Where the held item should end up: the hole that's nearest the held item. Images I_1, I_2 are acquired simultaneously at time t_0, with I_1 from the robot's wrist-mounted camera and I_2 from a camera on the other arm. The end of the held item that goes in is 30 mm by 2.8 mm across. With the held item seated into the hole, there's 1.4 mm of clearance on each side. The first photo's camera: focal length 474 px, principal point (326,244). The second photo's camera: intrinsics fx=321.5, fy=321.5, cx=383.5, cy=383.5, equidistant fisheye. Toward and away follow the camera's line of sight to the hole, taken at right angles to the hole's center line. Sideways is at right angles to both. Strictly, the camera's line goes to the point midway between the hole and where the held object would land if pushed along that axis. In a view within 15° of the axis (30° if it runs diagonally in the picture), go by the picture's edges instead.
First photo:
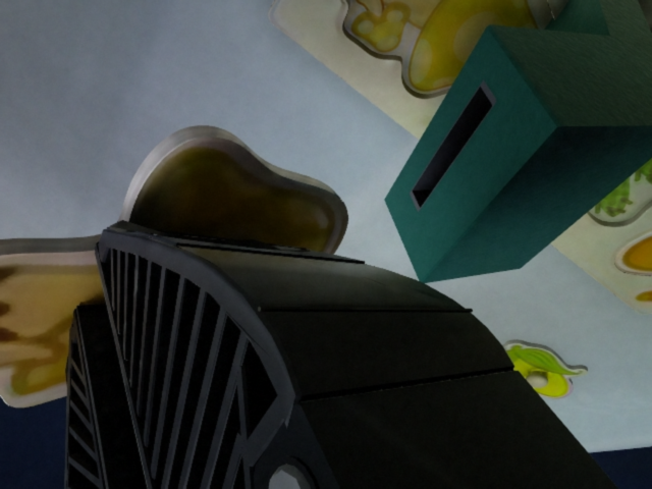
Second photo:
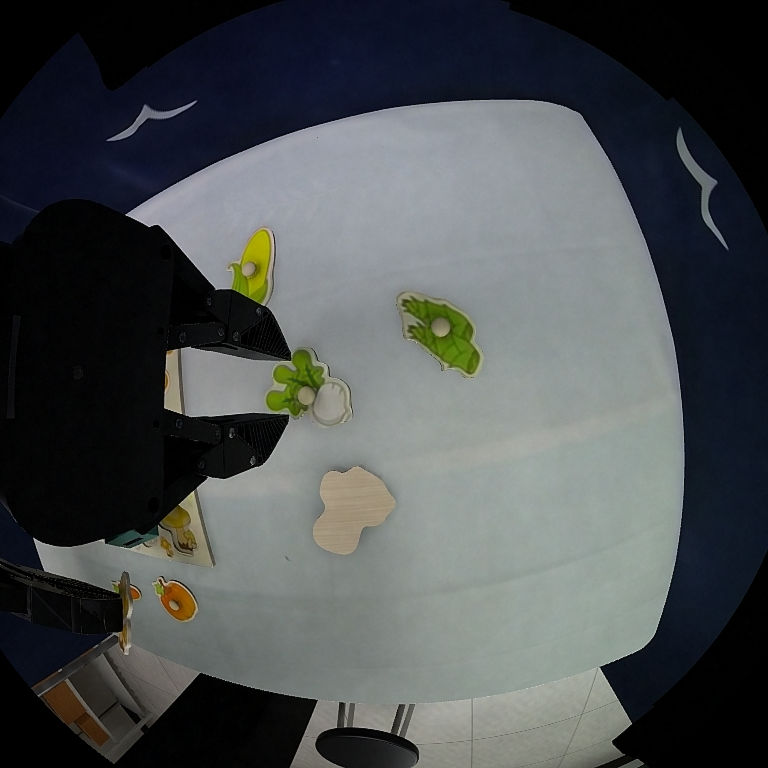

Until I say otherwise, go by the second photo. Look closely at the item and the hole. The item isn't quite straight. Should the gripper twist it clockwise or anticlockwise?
clockwise

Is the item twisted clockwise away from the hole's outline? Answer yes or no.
No

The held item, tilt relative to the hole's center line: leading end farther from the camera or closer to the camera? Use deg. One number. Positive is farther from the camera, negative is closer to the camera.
12

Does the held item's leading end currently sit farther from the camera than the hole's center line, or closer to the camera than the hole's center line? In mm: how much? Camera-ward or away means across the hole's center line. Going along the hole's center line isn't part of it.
Closer, 9 mm

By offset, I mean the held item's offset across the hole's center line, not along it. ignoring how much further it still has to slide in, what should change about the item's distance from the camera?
make it farther

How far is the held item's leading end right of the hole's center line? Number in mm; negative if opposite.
-10

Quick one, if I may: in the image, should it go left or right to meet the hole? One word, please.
right

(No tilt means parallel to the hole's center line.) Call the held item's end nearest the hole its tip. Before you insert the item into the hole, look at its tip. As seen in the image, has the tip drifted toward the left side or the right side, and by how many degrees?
The right side, 8 degrees

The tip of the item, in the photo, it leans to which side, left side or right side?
right
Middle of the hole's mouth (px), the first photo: (446,153)
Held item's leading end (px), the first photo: (344,218)
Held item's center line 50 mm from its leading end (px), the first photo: (68,325)
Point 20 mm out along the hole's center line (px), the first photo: (366,156)
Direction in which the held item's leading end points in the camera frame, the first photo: [0.86, -0.35, 0.37]
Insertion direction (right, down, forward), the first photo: [0.92, -0.10, 0.37]
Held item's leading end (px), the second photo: (124,572)
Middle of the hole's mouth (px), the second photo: (132,541)
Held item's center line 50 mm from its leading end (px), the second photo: (125,632)
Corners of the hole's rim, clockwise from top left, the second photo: (122,544), (138,537), (144,538), (127,545)
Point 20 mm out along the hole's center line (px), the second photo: (135,564)
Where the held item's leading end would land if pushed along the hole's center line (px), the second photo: (121,538)
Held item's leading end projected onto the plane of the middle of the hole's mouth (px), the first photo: (464,207)
